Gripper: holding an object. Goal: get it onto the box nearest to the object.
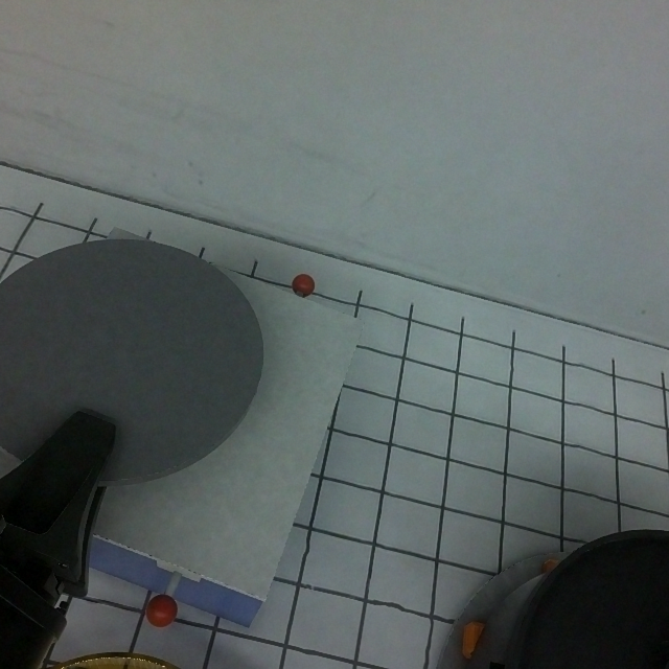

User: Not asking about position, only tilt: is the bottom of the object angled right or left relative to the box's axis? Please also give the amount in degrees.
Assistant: 0°
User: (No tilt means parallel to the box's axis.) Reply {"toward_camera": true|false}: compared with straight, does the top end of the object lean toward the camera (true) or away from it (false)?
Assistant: {"toward_camera": false}
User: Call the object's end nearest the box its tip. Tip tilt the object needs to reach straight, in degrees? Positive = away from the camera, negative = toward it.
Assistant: +4°
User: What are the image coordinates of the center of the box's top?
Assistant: [180, 389]
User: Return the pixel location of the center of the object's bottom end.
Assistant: [120, 353]
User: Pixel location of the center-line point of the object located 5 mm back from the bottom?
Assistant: [120, 347]
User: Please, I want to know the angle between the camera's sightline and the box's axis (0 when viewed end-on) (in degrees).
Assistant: 26°
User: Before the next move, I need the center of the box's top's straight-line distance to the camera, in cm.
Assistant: 41.6 cm
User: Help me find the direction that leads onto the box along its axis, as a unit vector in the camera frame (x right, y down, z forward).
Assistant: [-0.19, 0.51, 0.84]
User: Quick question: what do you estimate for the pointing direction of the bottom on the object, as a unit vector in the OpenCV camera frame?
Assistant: [-0.18, 0.57, 0.80]
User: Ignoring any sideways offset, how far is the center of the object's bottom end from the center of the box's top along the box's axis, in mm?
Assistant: 38.3 mm
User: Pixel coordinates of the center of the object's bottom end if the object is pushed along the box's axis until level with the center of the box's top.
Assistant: [125, 385]
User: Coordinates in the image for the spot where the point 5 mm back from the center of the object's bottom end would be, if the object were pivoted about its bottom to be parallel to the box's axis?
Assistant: [120, 348]
